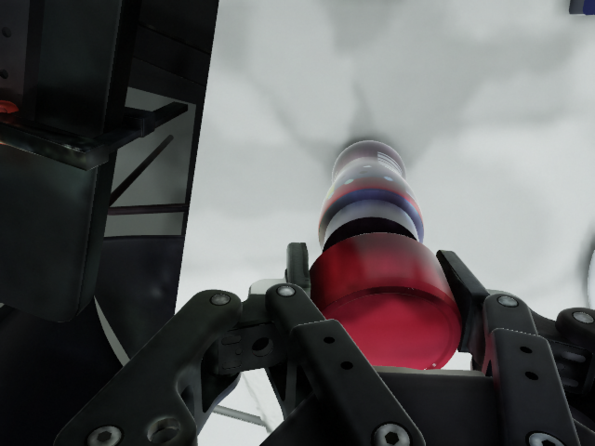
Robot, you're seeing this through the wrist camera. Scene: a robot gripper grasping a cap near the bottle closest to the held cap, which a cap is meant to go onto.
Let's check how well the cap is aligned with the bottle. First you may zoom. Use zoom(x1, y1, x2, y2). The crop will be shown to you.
zoom(240, 130, 470, 360)
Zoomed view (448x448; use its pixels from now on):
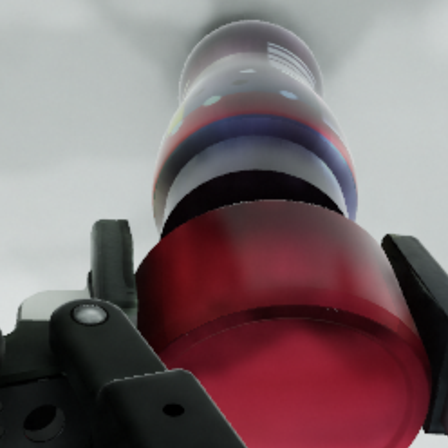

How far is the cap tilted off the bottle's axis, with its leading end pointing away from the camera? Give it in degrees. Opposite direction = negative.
-7

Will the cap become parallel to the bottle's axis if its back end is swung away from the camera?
No

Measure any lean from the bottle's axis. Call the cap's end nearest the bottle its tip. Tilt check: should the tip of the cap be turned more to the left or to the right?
right

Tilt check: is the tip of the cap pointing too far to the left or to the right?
left
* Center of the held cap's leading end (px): (258, 307)
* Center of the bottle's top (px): (255, 258)
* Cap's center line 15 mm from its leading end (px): (267, 363)
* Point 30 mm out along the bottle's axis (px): (260, 343)
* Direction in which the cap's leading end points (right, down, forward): [0.04, -0.54, 0.84]
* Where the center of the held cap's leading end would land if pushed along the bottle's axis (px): (255, 258)
